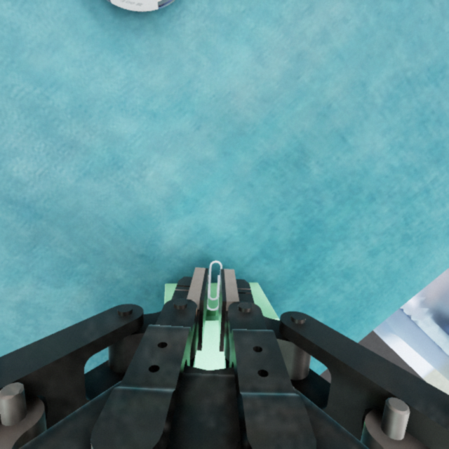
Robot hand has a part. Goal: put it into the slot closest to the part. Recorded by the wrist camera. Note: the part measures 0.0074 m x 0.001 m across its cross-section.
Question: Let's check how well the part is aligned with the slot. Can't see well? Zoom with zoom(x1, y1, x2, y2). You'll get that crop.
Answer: zoom(180, 240, 280, 340)
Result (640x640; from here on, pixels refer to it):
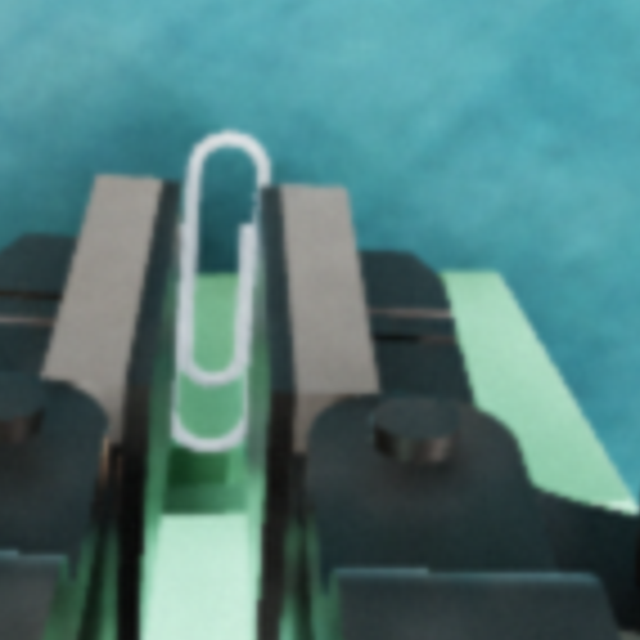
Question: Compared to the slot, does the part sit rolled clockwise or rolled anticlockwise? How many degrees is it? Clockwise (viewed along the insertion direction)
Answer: Clockwise, 8°
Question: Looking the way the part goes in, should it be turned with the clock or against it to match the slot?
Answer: Against it
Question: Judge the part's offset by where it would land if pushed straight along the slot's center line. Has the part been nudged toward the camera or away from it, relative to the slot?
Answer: Away from it
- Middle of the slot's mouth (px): (169, 466)
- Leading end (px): (207, 451)
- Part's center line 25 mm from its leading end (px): (222, 167)
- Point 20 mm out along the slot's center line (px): (182, 238)
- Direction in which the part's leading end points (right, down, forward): [-0.06, 0.96, 0.27]
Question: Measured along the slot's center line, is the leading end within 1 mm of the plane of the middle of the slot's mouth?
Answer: Yes
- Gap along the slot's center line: 1 mm
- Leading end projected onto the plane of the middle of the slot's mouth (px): (207, 457)
